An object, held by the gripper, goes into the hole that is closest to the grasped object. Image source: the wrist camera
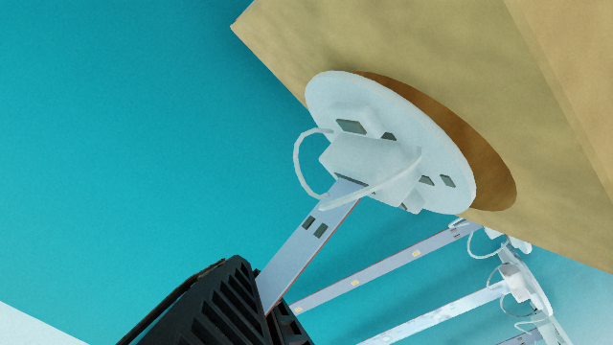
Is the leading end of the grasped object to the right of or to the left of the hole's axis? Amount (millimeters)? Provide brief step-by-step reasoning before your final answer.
Leading end at (385, 143), hole at (415, 146)
Gap along the axis ≈ 3.3 mm
Pushed straight in, it lands at (394, 132)
Its miss has a component of 24.7 px to the left
Scale that way ≈ 4.69 px/mm
Offset = 24.7 / 4.69 = 5.3 mm
So: Left, 5.3 mm
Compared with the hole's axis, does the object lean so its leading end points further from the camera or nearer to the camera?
Further
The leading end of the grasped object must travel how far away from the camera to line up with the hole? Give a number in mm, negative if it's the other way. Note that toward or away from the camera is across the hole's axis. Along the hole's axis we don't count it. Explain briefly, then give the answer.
Leading end at (385, 143), hole at (415, 146)
Gap along the axis ≈ 3.3 mm
Pushed straight in, it lands at (394, 132)
Its miss has a component of 1.0 px further from the camera
Scale that way ≈ 1.67 px/mm
Offset = 1.0 / 1.67 = 0.6 mm
So: -0.6
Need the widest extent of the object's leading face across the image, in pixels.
200 px
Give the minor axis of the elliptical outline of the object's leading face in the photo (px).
78 px
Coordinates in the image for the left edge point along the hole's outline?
(335, 86)
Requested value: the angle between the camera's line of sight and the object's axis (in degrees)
68°
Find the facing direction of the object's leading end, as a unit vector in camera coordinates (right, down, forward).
[0.64, -0.75, 0.19]
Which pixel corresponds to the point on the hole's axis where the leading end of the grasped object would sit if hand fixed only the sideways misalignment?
(406, 157)
